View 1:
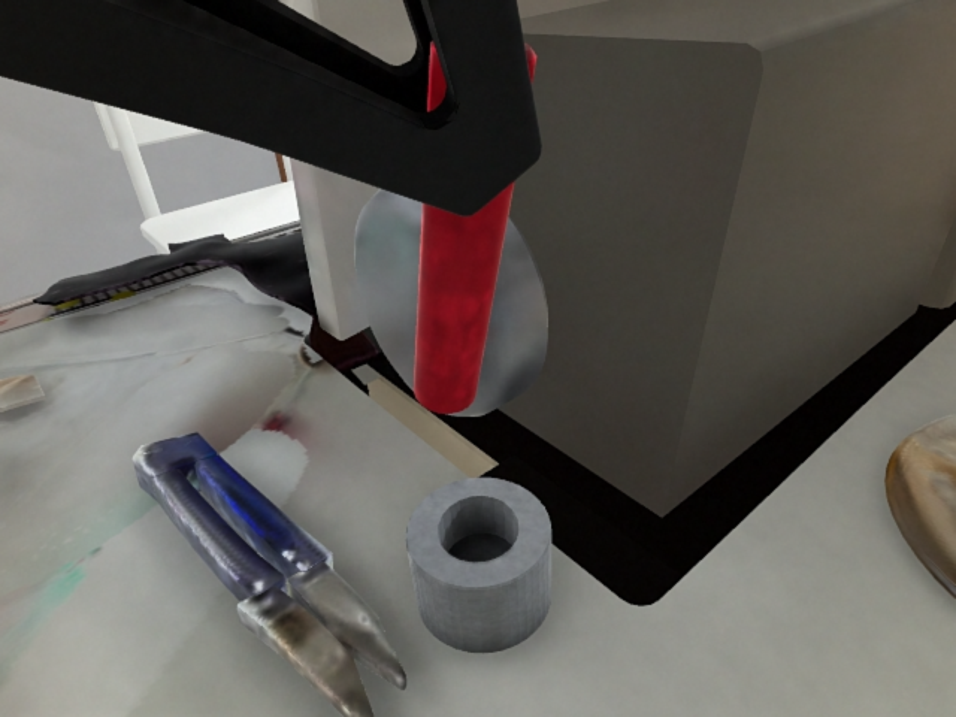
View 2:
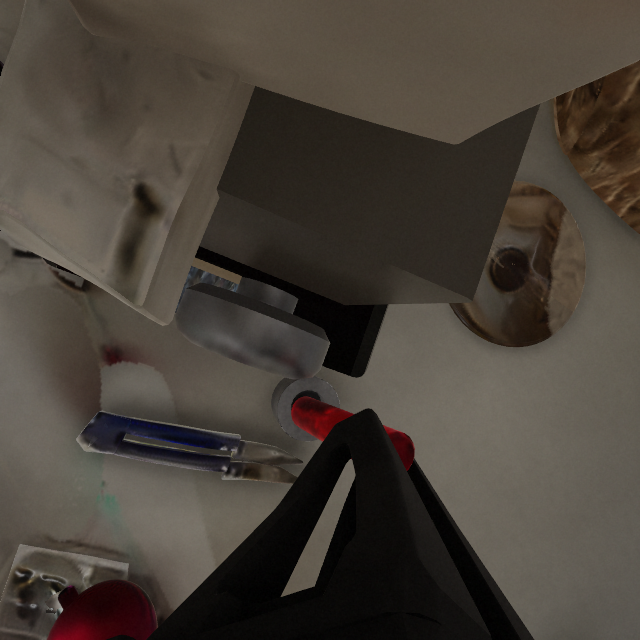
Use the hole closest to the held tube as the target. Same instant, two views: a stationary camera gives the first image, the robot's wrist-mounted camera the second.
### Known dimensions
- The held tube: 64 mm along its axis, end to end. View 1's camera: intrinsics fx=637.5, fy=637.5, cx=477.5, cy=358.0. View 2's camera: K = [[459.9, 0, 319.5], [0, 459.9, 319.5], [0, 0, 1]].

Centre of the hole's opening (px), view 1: (478, 527)
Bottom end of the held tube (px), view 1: (444, 390)
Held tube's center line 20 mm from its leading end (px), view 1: (453, 305)
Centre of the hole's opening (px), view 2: (309, 409)
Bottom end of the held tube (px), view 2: (304, 412)
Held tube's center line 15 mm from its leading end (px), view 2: (319, 419)
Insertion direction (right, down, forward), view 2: [-0.23, 0.00, 0.97]
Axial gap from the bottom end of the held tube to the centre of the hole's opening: 30 mm
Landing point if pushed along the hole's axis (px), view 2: (292, 400)
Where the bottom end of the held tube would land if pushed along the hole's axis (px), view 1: (457, 500)
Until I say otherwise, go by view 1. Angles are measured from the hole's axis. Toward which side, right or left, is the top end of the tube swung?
right
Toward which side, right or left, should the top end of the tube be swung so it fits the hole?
left
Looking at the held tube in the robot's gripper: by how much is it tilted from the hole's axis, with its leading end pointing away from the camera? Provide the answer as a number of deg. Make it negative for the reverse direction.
6
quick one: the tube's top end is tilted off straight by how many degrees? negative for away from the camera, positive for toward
+6°
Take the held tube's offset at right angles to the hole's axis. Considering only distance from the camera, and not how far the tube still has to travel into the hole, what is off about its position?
It is too far from the camera
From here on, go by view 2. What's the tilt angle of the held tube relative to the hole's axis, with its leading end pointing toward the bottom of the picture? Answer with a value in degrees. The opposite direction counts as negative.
1
